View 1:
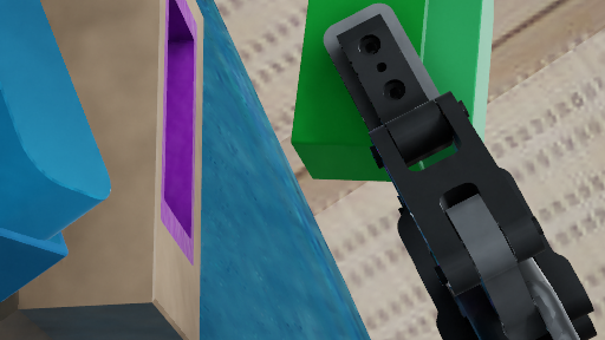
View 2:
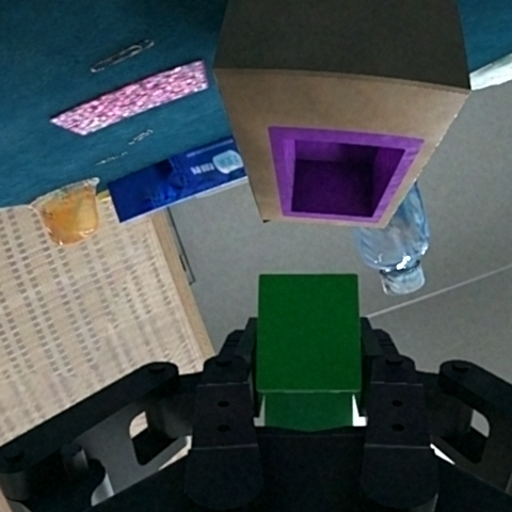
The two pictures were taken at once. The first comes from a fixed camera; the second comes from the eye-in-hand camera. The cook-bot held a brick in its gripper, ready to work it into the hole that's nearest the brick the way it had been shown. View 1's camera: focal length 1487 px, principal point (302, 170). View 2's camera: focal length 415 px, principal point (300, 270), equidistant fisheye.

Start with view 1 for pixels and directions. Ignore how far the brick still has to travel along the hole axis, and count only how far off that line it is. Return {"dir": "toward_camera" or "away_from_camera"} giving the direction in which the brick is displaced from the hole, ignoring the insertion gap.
{"dir": "away_from_camera"}

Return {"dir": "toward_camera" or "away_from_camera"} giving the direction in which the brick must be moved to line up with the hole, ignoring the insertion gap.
{"dir": "toward_camera"}

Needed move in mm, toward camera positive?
14 mm

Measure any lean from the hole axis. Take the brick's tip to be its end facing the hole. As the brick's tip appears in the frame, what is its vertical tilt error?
Tip tilted up

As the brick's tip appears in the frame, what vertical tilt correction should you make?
Tip tilted down

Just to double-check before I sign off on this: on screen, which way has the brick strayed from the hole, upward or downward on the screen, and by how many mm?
Upward, 12 mm

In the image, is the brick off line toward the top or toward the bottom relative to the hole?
Toward the top

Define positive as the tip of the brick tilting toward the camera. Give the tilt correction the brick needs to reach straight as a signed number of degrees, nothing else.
7

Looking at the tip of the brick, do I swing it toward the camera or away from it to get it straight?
Toward

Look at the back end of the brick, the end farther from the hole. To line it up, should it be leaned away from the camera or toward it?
Away
